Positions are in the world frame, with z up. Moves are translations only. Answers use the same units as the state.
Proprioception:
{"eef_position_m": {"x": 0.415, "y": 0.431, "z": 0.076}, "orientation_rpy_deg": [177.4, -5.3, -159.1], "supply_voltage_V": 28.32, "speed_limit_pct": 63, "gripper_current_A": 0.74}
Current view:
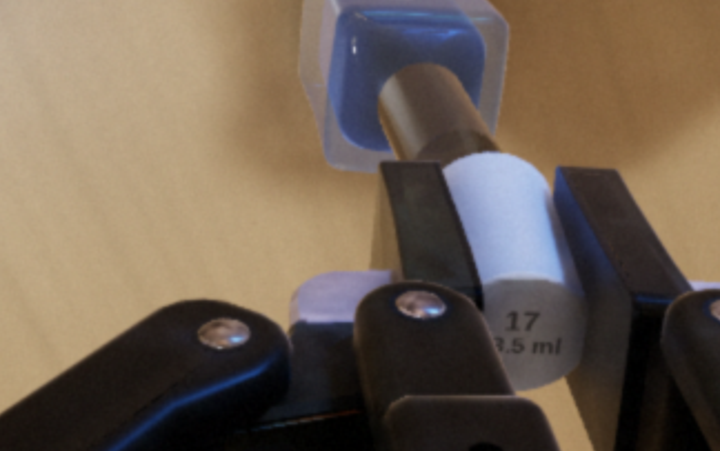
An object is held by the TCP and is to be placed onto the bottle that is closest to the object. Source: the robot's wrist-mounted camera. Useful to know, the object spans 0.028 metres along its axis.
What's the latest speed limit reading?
63%
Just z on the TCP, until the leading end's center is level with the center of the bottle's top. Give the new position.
{"x": 0.415, "y": 0.431, "z": 0.071}
